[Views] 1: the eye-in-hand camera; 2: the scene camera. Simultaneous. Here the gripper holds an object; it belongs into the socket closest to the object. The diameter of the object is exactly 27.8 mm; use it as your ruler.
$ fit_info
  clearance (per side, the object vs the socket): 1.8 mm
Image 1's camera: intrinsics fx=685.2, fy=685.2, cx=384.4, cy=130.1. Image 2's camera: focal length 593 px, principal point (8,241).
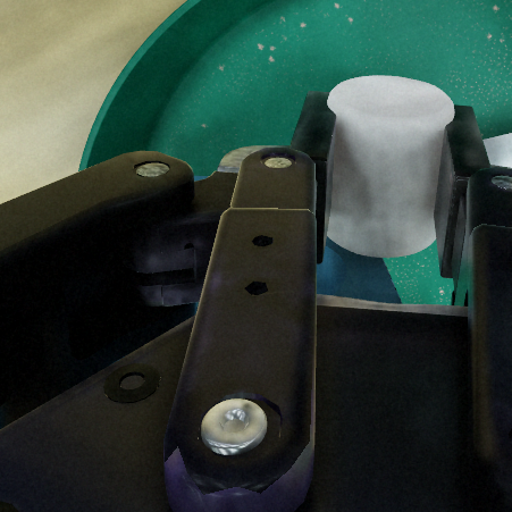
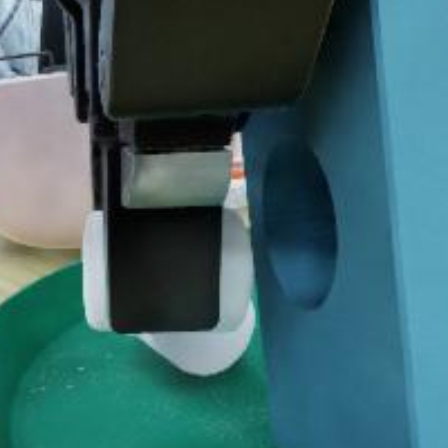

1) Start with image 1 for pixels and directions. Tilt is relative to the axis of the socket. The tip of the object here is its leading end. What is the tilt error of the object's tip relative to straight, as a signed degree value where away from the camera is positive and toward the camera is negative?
+7.0°

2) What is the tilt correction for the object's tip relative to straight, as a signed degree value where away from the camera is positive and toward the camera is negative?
-7.0°

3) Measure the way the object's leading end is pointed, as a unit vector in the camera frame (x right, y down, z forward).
[-0.08, 0.90, 0.42]

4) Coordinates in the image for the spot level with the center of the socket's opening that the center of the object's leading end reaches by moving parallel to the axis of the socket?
(378,242)

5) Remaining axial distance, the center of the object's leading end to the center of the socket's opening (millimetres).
4 mm

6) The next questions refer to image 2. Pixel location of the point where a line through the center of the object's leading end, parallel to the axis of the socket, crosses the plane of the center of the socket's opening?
(253,267)

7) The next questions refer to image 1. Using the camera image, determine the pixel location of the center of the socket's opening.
(271,268)

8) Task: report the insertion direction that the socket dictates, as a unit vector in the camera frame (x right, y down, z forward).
[-0.09, 0.95, 0.31]

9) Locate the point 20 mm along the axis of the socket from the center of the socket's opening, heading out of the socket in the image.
(276,179)

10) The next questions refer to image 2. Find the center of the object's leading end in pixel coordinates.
(233,269)

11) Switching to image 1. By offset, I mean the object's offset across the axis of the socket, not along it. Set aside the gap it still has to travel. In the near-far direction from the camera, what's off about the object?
It's too far from the camera.

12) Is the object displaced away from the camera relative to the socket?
Yes

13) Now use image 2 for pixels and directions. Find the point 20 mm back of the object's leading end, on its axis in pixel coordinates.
(143,269)

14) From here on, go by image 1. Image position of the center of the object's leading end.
(379,225)

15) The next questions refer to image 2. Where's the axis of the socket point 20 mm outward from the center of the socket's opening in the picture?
(181,236)

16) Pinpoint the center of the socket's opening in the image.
(294,223)

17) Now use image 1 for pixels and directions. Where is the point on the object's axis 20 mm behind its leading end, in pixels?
(387,148)

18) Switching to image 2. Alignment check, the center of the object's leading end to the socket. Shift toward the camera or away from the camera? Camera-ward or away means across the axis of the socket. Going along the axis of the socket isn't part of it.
toward

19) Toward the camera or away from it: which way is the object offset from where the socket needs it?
Away

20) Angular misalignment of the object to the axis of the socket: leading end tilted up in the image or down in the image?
down

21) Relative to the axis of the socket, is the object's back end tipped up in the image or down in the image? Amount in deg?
up, 6.4 degrees
